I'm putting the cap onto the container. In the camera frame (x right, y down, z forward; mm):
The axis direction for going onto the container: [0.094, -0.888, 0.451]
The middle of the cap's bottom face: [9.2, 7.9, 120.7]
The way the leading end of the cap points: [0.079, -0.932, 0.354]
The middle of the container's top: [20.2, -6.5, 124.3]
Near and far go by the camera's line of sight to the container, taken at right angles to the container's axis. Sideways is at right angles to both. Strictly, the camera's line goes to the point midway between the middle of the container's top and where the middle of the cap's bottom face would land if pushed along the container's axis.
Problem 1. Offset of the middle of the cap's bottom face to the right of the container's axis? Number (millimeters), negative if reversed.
-9.9
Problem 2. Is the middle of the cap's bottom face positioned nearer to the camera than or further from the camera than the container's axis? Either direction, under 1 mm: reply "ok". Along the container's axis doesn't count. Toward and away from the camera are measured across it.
Further
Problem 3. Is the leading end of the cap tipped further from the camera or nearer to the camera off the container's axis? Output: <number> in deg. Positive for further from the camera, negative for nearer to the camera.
-6
